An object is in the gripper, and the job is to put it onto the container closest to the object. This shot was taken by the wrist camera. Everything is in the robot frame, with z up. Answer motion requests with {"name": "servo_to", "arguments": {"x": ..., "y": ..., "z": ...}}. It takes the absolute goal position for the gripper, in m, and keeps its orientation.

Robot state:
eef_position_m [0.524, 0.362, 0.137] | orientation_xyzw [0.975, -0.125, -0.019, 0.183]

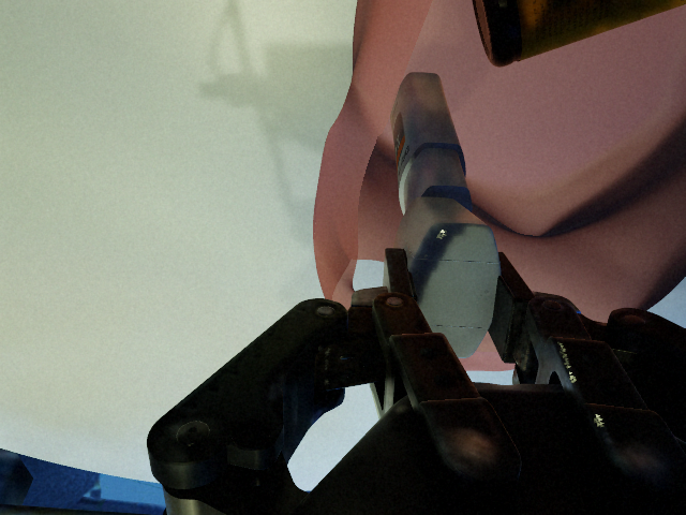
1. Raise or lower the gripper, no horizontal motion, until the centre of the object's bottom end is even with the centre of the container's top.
{"name": "servo_to", "arguments": {"x": 0.524, "y": 0.362, "z": 0.124}}

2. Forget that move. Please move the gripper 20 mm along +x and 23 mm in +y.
{"name": "servo_to", "arguments": {"x": 0.544, "y": 0.385, "z": 0.137}}
